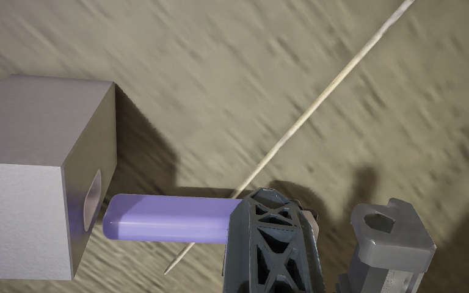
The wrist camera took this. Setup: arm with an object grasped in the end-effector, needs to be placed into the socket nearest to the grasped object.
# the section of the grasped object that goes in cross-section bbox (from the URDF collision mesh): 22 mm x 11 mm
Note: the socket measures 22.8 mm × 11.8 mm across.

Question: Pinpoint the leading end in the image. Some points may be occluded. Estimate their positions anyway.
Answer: (106, 215)
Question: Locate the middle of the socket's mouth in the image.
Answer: (93, 198)
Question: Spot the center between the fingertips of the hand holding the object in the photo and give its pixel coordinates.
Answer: (266, 207)
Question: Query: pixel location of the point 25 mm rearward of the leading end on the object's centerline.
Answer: (172, 218)
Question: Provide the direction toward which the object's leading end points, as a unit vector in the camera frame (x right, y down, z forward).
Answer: [-0.99, -0.06, -0.11]
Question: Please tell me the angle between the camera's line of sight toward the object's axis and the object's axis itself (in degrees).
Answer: 79.9°
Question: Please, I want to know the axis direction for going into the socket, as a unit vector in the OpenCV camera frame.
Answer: [-0.99, -0.06, -0.11]
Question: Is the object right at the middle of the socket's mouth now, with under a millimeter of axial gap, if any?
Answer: no
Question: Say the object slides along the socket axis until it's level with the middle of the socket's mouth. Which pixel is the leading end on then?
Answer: (99, 215)
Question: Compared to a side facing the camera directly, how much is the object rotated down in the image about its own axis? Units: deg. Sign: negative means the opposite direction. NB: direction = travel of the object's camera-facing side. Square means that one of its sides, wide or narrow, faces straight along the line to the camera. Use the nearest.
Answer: 30.0
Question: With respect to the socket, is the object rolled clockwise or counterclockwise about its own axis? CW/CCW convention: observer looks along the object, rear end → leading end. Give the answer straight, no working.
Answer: clockwise
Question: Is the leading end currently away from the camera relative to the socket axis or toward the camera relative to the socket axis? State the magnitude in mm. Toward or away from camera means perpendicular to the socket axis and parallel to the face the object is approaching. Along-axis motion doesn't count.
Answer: away, 13.0 mm
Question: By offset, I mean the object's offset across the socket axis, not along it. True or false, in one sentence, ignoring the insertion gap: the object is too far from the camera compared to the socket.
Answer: True, it is too far from the camera.
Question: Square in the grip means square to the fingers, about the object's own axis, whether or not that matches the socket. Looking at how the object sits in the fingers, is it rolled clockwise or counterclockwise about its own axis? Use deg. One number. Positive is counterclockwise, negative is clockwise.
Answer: -6.7
